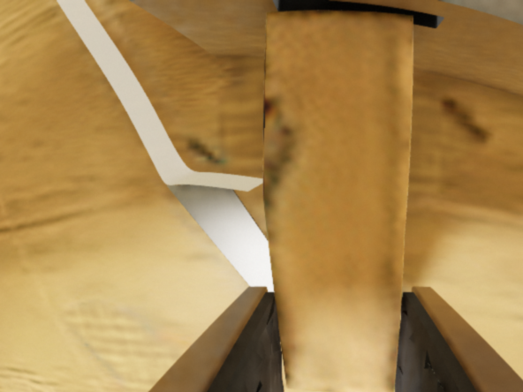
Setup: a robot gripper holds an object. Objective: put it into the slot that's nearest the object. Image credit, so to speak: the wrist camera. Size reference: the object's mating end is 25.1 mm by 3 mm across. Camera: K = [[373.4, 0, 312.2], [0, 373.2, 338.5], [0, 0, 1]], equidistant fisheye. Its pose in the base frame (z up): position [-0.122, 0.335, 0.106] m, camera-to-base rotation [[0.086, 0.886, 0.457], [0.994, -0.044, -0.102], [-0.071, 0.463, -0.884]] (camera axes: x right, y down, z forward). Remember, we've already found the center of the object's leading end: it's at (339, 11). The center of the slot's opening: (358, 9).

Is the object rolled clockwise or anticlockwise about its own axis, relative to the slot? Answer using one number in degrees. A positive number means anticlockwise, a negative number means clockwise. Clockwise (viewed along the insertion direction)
-1
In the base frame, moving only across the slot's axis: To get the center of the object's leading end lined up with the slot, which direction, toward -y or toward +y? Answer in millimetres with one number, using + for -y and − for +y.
-3.1
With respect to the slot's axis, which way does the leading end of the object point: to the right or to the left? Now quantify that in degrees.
5 degrees left
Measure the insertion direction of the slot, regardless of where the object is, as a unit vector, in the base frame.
[-0.99, 0.17, 0.00]
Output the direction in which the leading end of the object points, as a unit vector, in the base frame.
[-1.00, 0.08, 0.00]
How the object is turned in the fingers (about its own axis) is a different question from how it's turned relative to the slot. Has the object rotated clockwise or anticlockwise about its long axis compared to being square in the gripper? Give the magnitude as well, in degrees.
0 degrees
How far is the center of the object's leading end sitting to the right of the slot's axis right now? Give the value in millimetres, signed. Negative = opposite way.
-3.2
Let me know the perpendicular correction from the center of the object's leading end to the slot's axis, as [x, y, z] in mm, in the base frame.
[0.5, 3.1, -0.6]
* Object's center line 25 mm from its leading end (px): (340, 144)
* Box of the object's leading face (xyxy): [265, 11, 413, 18]
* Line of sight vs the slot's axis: 67 degrees
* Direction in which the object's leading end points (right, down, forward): [-0.01, -0.89, -0.47]
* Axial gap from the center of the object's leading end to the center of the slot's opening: 1.0 mm
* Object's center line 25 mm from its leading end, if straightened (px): (326, 143)
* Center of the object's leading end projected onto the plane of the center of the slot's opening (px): (339, 6)
